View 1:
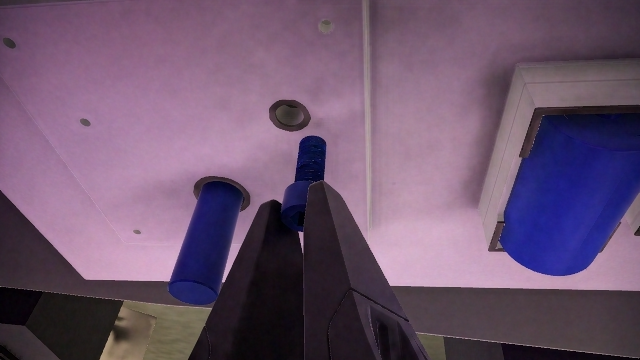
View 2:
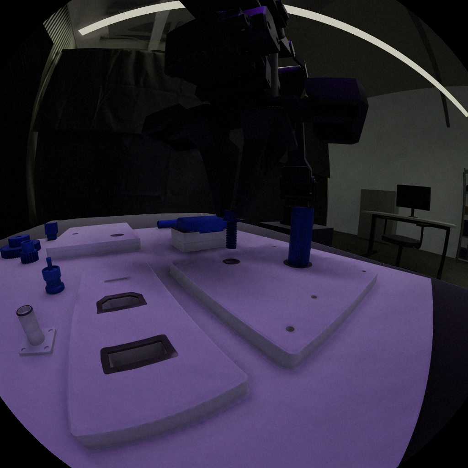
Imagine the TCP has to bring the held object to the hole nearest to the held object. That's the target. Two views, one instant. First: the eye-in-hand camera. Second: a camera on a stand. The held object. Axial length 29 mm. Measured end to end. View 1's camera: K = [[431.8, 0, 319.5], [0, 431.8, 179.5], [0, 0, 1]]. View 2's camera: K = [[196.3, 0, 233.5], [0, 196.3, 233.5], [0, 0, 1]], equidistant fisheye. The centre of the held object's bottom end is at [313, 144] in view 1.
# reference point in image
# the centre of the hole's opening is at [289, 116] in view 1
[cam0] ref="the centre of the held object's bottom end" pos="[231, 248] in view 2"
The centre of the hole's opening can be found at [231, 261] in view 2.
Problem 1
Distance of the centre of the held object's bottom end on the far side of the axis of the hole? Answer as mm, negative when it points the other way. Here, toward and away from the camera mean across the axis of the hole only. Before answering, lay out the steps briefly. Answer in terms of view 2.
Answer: View 2: leading end at [231, 248], hole at [231, 261]
View 1: leading end at [313, 144], hole at [289, 116]
Let g be the gap along the axis, d the offset away from view 2's camera, and s the offset to the right in view 2
s ≈ -0.5 mm
In view 2 it looks 10.2 mm out along the axis: 0.95 g + 0.32 d = 10.2
In view 1 it looks 8.7 mm across the axis (right is positive): 0.95 d - 0.33 s = 8.7
Solving: g = 7.7 mm, d = 9.0 mm
=> 9.0

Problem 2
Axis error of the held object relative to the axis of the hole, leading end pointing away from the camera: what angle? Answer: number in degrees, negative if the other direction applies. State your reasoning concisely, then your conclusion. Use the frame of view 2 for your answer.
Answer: If it were straight, the held object would be seen about 75° from end-on
It's seen about 76° from end-on
Its tail end leans 76 - 75 = 1° away from the camera, so its leading end points toward the camera
=> -1

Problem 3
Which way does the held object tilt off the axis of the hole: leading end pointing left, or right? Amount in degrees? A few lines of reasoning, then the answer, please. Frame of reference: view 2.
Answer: Leading end at [231, 248]
20 mm back along its center line: [232, 221]
If it were straight, that would be at [231, 221]
The difference has a component of 0.6 px right
At about 1.34 px/mm, that's 0.6 / 1.34 = 0.4 mm
Its tail end leans asin(0.4 / 20) = 1° that way, so its leading end points left
=> left, 1°
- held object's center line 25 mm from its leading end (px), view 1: [305, 209]
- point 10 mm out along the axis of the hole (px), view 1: [285, 137]
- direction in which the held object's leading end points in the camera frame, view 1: [0.07, -0.75, 0.66]
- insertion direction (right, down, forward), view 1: [0.08, -0.73, 0.68]
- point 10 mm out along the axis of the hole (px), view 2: [231, 248]
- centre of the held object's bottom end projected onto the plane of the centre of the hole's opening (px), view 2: [230, 257]
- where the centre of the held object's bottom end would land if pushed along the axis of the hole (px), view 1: [315, 127]
